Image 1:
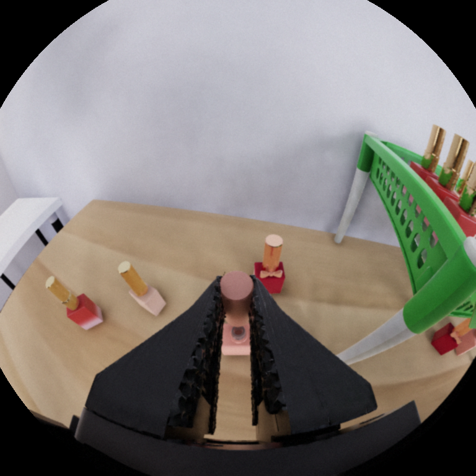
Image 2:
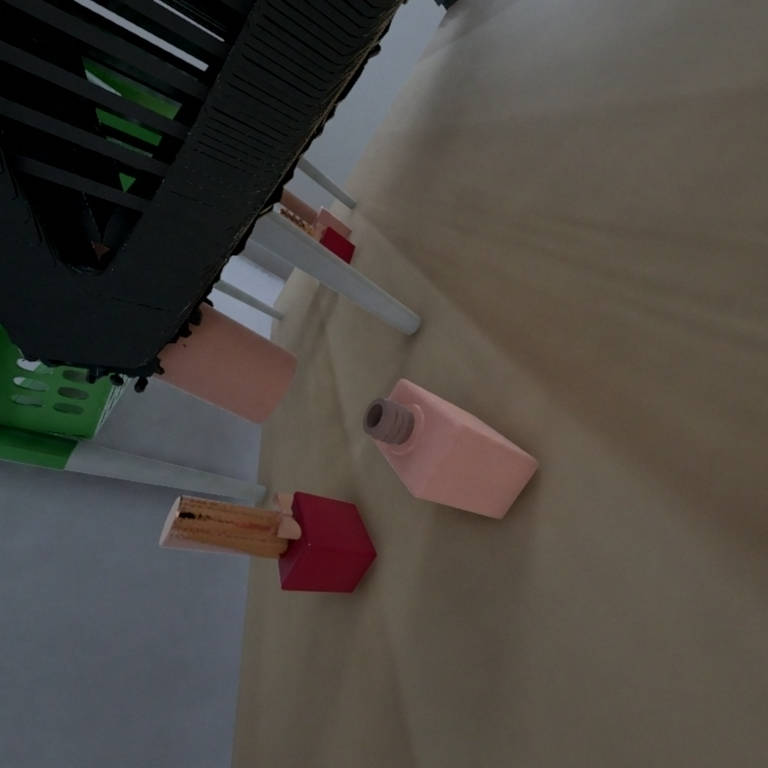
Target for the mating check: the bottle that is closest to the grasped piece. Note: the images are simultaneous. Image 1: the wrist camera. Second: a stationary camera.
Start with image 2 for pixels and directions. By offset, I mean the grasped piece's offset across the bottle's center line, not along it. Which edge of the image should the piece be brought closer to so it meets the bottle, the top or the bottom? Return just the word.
top
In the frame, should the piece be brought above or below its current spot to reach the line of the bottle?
Above
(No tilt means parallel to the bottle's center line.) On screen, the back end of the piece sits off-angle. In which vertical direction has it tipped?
Up
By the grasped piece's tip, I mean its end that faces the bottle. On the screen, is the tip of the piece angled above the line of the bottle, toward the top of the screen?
No
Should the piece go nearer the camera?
Yes
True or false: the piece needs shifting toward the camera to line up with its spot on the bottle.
True
